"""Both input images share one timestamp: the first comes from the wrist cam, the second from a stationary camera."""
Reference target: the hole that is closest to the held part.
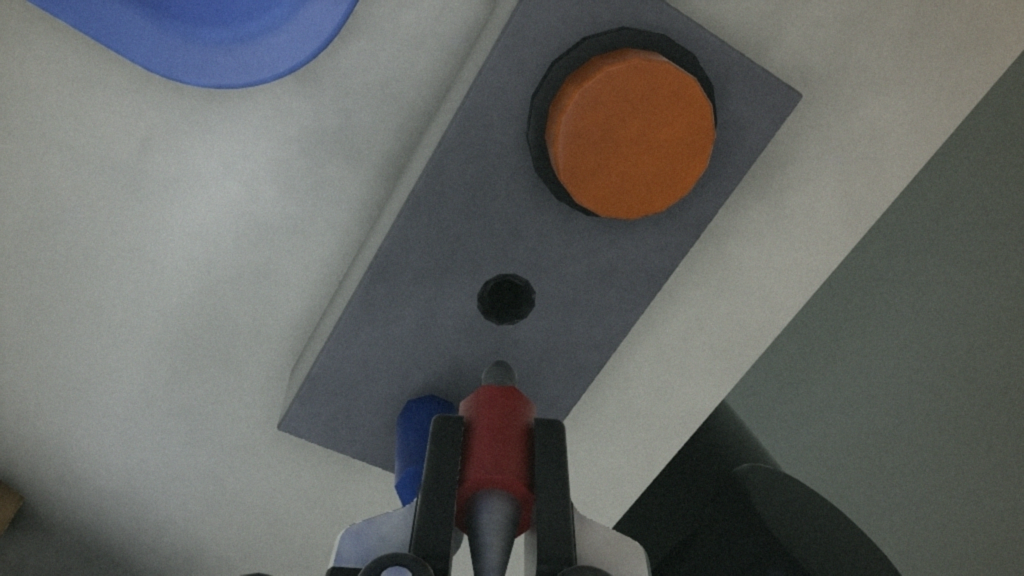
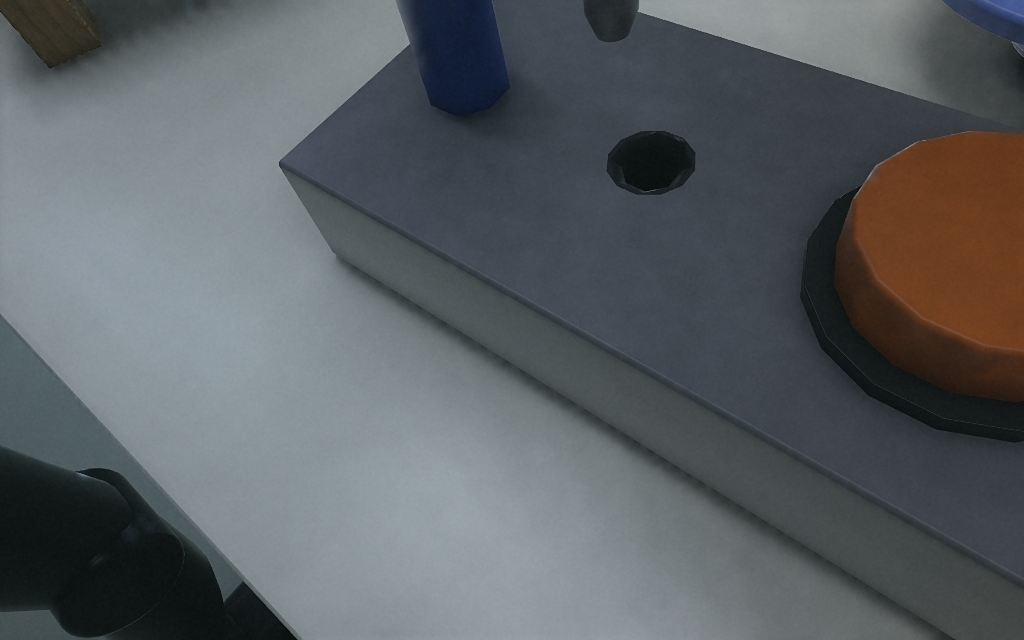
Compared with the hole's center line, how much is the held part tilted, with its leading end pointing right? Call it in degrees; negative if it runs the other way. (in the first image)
7.3
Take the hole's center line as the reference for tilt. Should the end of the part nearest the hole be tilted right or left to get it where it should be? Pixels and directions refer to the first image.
left
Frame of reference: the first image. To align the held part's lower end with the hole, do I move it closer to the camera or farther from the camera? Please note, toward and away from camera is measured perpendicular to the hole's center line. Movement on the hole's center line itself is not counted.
Closer
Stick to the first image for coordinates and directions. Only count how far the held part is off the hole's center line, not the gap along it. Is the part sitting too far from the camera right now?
Yes
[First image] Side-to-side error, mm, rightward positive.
-4.8 mm
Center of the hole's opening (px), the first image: (506, 299)
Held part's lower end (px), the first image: (500, 368)
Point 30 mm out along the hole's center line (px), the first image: (520, 363)
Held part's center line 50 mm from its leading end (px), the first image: (491, 527)
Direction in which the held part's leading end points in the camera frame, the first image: [0.02, -0.47, 0.88]
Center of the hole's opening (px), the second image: (650, 161)
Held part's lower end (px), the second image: (612, 34)
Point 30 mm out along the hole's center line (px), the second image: (649, 7)
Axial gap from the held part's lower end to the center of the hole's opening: 23.1 mm
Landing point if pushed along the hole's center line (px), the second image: (619, 146)
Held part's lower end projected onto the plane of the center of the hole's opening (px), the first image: (491, 319)
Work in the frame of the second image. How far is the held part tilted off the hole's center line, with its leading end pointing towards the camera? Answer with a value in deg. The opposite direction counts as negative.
7.3
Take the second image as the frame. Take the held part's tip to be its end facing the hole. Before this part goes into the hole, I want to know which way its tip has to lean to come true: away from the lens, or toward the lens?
Away from the lens
